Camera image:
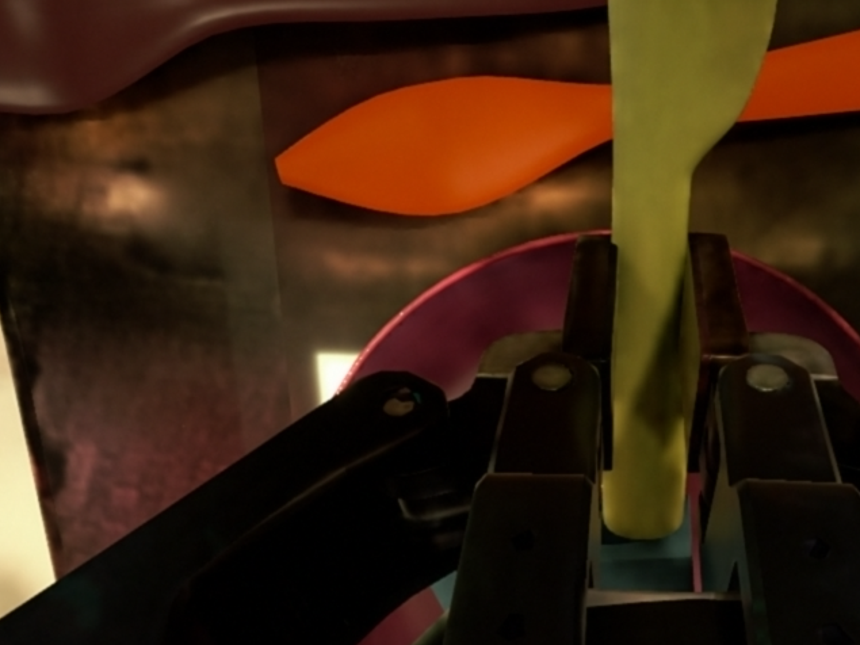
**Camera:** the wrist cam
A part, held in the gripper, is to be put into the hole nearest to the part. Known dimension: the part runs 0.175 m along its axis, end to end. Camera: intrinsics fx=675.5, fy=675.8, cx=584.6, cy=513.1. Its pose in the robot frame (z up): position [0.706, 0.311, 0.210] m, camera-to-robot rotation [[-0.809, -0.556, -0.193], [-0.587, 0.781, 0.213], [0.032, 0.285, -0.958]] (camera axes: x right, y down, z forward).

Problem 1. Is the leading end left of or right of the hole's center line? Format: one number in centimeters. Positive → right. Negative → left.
0.6

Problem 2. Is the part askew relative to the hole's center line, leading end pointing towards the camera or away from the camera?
away

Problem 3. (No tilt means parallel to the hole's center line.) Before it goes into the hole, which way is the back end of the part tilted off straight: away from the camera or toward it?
The back end is tilted 4.3° toward the camera.
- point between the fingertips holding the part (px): (646, 292)
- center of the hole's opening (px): (617, 530)

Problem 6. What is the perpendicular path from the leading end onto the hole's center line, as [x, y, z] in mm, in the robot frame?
[5.6, 3.1, -3.3]
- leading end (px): (642, 535)

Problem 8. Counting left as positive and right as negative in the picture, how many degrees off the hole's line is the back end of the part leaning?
-5.4°

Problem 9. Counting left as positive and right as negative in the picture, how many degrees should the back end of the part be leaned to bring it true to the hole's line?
5.4°
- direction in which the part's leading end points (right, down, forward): [0.05, 0.61, 0.79]

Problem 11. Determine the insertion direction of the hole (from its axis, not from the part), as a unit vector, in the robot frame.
[-0.63, 0.58, -0.52]
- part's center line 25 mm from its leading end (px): (644, 472)

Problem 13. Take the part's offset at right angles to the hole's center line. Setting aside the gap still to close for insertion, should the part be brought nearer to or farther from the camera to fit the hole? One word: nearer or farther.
farther

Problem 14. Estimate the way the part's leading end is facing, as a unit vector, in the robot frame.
[-0.53, 0.61, -0.58]
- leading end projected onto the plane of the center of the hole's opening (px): (642, 536)
